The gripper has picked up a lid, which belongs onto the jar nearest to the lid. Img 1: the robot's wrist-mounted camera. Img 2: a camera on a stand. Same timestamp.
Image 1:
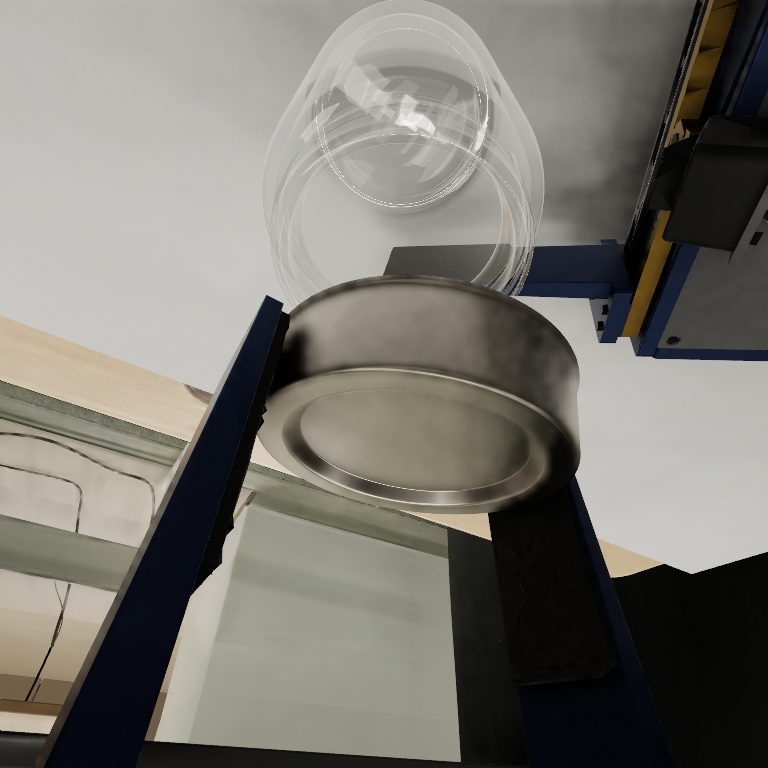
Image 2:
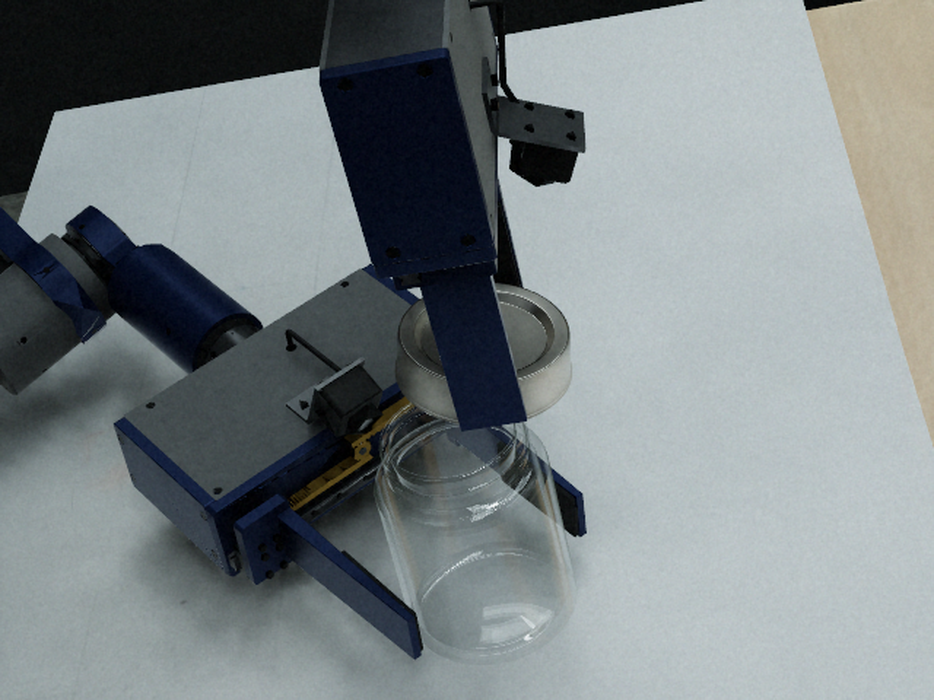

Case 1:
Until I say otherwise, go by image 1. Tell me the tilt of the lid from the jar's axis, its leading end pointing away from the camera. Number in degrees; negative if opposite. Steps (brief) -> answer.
If it were straight, the lid would be seen about 48° from end-on
It's seen about 56° from end-on
Its tail end leans 56 - 48 = 8° further from the camera, so its leading end points nearer to the camera
Answer: -8
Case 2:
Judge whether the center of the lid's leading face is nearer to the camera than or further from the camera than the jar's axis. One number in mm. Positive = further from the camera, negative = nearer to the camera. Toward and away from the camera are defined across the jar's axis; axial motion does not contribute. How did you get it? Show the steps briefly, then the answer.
Image 1: leading end at (418, 386), jar at (399, 268)
Image 2: leading end at (483, 370), jar at (450, 431)
Let g be the gap along the axis, d the offset away from image 1's camera, and s the offset to the right in image 1
s ≈ 4.3 mm
In image 1 it looks 28.4 mm out along the axis: 0.54 g + 0.84 d - 0.03 s = 28.4
In image 2 it looks 21.1 mm out along the axis: 0.79 g + 0.27 d + 0.56 s = 21.1
Solving: g = 15.4 mm, d = 24.0 mm
Answer: 24.0
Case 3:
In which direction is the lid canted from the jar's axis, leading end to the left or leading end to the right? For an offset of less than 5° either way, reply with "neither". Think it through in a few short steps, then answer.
Leading end at (418, 386)
20 mm back along its center line: (409, 459)
If it were straight, that would be at (420, 453)
The difference has a component of 10.9 px to the left
At about 4.52 px/mm, that's 10.9 / 4.52 = 2.4 mm
Its tail end leans asin(2.4 / 20) = 7° that way, so its leading end points to the right
Answer: Right
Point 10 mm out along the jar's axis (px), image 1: (399, 293)
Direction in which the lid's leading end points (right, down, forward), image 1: [0.15, -0.82, 0.55]
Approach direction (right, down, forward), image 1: [0.03, -0.73, 0.68]
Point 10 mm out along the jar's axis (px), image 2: (445, 413)
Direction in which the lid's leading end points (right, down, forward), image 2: [0.00, 0.79, 0.61]
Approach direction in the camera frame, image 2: [0.19, 0.79, 0.59]
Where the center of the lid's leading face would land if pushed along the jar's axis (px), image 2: (490, 399)
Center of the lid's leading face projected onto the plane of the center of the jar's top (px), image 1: (417, 344)
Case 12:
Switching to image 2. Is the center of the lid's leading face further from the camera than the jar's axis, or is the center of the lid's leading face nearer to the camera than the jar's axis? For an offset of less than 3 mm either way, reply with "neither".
Further
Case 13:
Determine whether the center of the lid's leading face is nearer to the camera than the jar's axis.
No
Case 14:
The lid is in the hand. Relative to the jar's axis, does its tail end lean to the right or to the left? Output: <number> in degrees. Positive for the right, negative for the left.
11
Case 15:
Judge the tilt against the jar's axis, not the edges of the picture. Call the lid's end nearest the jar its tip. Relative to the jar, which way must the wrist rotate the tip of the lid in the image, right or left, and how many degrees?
Right, 11 degrees
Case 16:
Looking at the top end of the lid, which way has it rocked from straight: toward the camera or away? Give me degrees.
Toward the camera, 3°
